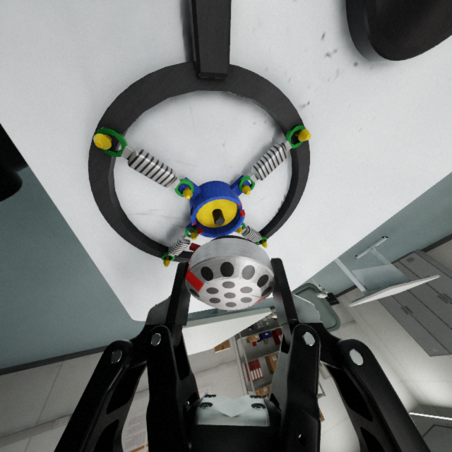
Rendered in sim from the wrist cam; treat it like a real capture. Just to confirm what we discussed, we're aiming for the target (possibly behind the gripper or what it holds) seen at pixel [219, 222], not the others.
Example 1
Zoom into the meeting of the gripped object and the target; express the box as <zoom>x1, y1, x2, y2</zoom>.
<zoom>170, 190, 280, 300</zoom>
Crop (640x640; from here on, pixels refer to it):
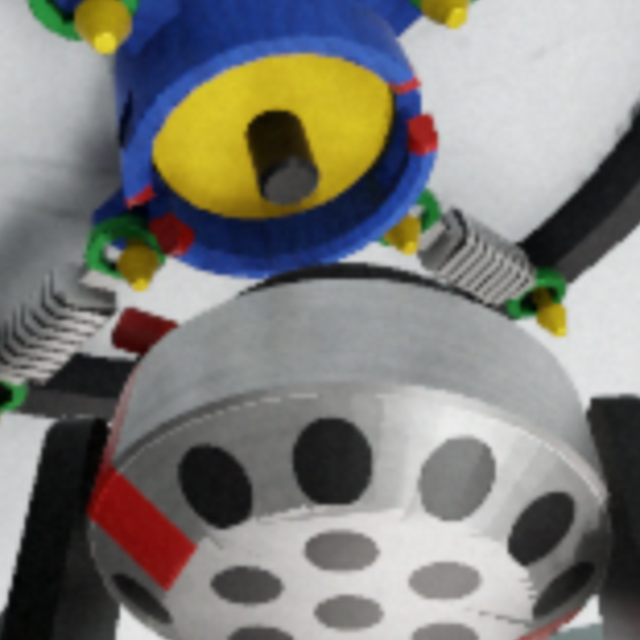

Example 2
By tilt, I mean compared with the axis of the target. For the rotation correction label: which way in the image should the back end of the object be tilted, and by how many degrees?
Right, 12°

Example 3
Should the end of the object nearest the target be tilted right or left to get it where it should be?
left

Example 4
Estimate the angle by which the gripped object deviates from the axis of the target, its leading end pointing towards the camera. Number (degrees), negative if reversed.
-12

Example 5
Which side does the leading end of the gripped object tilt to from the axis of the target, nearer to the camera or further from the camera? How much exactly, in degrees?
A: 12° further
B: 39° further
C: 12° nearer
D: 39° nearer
A
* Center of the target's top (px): [290, 186]
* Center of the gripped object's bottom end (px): [348, 381]
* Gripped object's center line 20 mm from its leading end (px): [348, 498]
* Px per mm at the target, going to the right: 5.4
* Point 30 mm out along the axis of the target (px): [327, 310]
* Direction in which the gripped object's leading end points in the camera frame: [0.02, -0.58, 0.81]
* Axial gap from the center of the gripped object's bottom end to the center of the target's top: 43.8 mm
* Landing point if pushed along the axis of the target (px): [290, 185]
